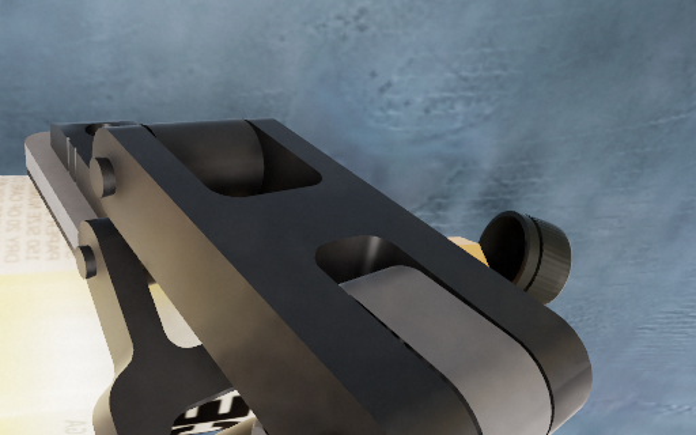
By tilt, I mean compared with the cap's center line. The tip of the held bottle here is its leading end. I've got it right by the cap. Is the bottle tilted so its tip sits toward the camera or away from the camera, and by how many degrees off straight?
Tip away from the camera, 11°
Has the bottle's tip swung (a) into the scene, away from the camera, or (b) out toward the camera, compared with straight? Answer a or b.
a
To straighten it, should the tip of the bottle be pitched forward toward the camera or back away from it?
The tip should be pitched forward toward the camera.
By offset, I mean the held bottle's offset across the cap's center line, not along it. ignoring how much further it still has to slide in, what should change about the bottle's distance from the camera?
make it closer
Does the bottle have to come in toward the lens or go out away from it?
in
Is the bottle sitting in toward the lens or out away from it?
out
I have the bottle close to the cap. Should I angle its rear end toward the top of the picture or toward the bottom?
Top
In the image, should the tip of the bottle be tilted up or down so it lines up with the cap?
down
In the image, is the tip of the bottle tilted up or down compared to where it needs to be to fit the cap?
up
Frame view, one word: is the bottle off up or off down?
down
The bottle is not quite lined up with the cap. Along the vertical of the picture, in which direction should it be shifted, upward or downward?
Upward
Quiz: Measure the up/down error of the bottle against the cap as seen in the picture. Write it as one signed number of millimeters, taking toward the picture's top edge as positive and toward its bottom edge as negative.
-9 mm
